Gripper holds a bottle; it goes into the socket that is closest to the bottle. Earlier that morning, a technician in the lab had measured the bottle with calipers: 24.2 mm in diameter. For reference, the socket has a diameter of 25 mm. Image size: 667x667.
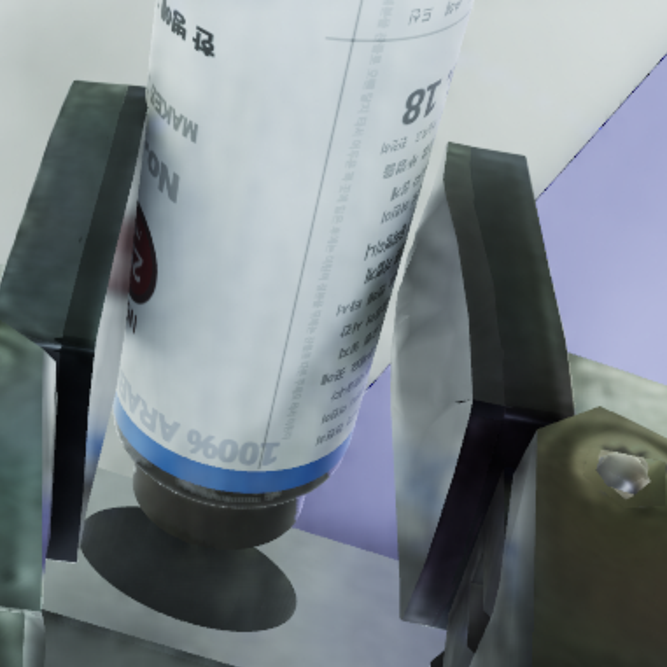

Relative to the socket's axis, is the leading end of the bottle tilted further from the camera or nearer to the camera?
Further
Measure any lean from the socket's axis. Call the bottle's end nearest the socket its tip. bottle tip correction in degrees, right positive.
-7
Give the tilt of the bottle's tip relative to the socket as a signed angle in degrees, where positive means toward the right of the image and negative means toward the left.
+7°
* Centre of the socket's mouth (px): (188, 565)
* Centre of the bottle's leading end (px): (217, 487)
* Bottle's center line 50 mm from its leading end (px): (305, 35)
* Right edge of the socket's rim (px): (296, 606)
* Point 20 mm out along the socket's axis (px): (250, 401)
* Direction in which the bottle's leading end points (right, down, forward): [-0.11, 0.71, 0.70]
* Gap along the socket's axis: 10 mm
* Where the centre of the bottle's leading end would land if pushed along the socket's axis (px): (188, 565)
